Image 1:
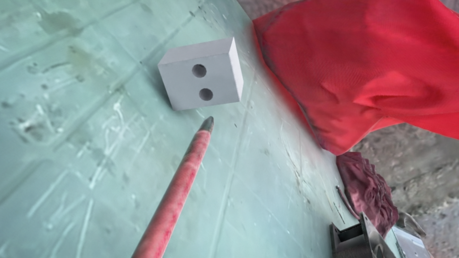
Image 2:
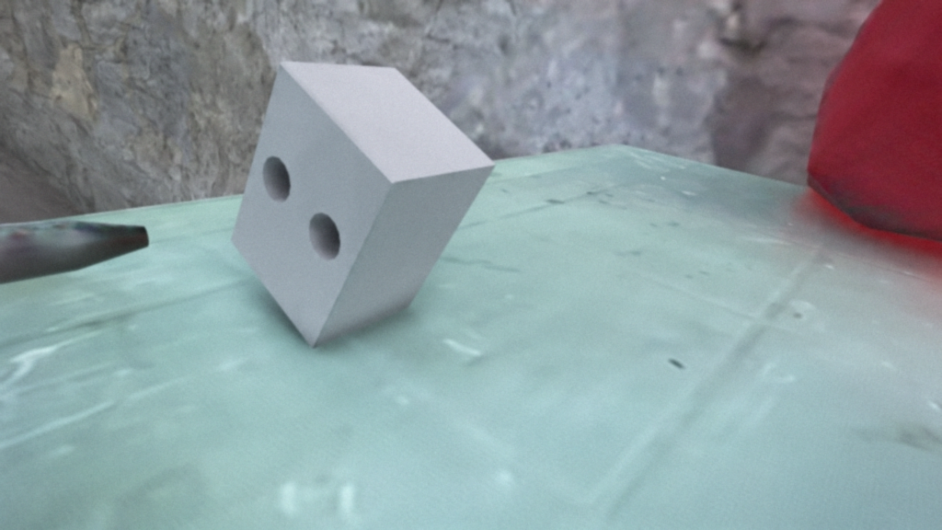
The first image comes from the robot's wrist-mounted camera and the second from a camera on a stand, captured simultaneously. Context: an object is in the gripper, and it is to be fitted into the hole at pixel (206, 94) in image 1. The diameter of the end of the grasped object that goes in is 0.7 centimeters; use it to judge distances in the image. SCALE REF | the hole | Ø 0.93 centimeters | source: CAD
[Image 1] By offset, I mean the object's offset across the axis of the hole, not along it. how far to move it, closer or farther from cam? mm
farther, 4.7 mm

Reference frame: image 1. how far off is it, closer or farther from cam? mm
closer, 4.7 mm

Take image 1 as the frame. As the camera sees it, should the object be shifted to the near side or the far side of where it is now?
the far side

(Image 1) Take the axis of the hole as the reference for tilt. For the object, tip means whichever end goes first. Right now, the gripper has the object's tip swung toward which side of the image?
Right

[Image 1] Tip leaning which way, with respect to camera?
Away from the camera.

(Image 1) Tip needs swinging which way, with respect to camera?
Toward the camera.

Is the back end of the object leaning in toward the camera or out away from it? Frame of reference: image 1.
toward

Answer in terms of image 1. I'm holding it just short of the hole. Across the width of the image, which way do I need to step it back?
To the left.

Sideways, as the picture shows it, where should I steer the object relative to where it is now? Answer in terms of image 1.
Further left

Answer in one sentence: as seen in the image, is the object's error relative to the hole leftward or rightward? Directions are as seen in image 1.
Its error is rightward.
